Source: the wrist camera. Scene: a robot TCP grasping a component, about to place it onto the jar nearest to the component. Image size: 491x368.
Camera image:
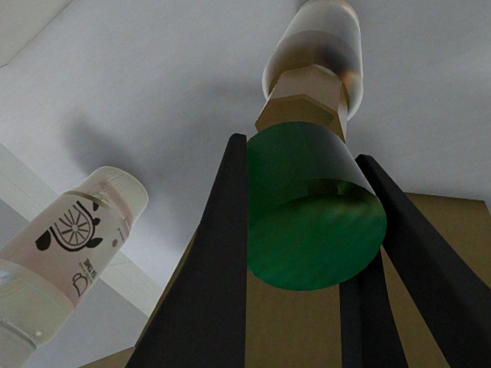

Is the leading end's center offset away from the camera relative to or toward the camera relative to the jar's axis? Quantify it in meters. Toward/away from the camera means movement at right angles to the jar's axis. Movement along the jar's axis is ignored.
0.0044 m away
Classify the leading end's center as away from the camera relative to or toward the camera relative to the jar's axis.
Away
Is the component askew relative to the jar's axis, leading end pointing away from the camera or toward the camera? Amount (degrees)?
10 degrees away
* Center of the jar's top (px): [298, 133]
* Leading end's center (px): [293, 172]
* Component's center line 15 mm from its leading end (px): [305, 215]
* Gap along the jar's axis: 0.0110 m
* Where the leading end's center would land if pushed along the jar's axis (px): [300, 146]
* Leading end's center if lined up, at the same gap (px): [291, 159]
